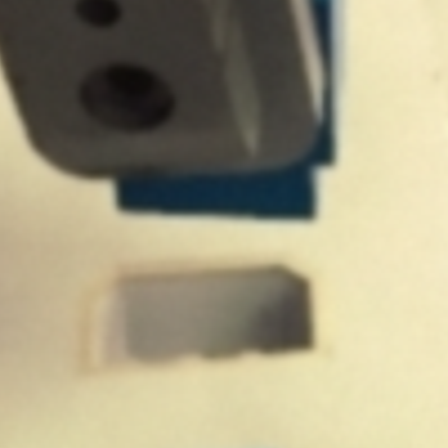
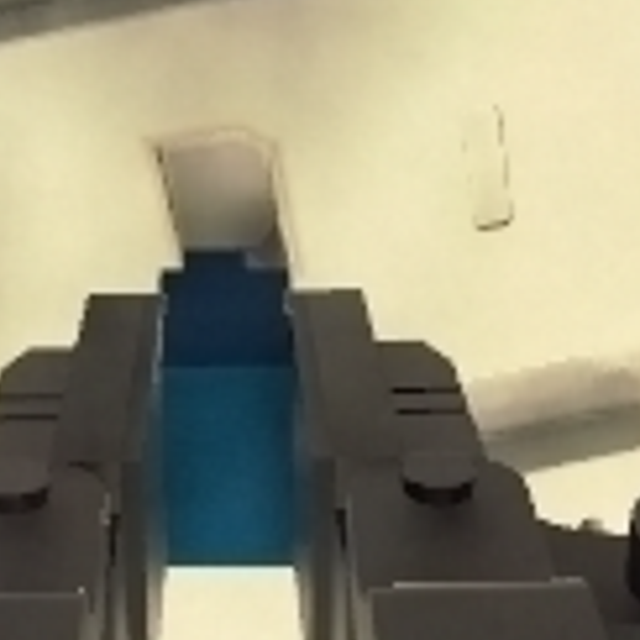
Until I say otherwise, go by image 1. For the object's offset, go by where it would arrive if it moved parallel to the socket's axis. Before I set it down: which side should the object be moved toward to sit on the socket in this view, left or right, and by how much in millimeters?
Left, 2.3 millimeters
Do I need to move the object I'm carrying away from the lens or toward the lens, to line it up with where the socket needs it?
I need to move it away from the lens.
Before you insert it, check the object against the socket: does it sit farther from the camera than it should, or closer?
Closer
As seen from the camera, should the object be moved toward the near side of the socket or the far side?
far
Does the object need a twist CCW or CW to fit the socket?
It needs a 10° twist CCW.
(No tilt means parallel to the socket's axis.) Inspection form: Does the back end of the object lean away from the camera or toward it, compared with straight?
The back end leans 4° toward the camera.
